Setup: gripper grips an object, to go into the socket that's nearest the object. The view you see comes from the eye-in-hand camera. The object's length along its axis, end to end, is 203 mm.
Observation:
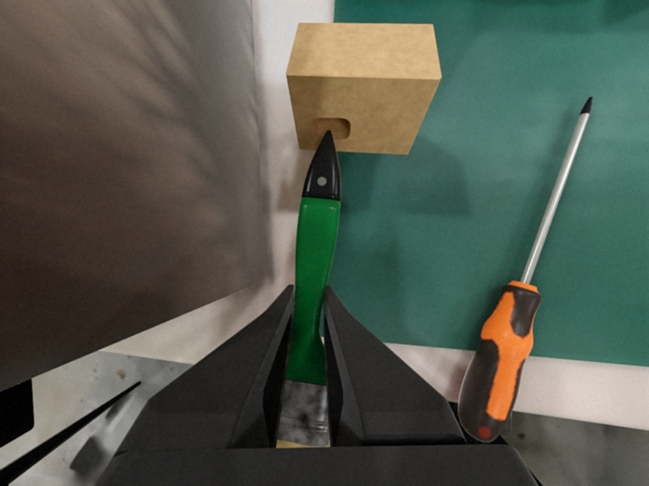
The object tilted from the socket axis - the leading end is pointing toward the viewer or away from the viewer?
Toward

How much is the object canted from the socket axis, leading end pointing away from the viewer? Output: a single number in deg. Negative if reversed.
-20

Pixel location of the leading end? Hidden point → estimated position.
[329, 131]

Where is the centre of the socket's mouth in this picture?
[330, 129]

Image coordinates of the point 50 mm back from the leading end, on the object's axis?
[318, 223]

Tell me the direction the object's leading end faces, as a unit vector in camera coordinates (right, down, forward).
[0.12, -0.99, 0.02]

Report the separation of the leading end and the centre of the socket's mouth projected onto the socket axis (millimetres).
1.4 mm

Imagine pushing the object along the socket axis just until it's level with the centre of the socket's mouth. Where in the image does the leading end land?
[329, 129]

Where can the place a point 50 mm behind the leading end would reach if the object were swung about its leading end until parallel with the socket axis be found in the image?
[319, 212]
